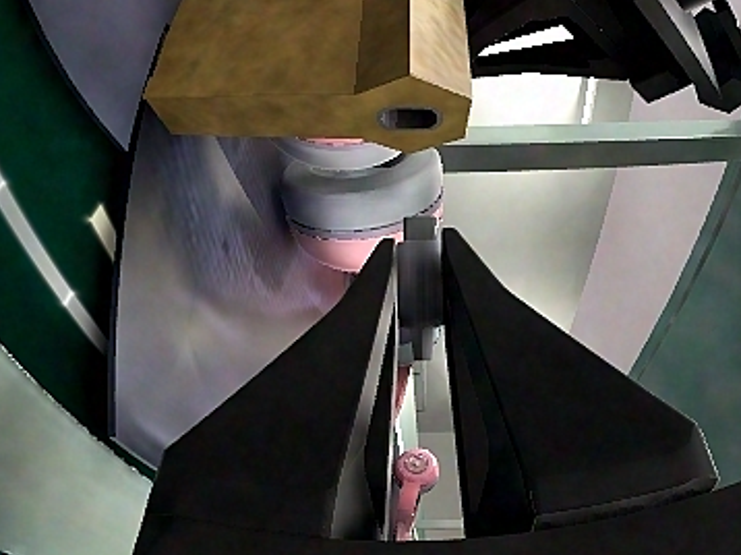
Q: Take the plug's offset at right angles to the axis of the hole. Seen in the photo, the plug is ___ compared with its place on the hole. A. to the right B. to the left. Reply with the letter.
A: A
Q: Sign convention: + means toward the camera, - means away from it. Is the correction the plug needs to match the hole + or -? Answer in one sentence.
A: The correction is +.
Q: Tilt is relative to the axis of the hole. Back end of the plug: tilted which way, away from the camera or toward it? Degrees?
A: Away from the camera, 4.7°
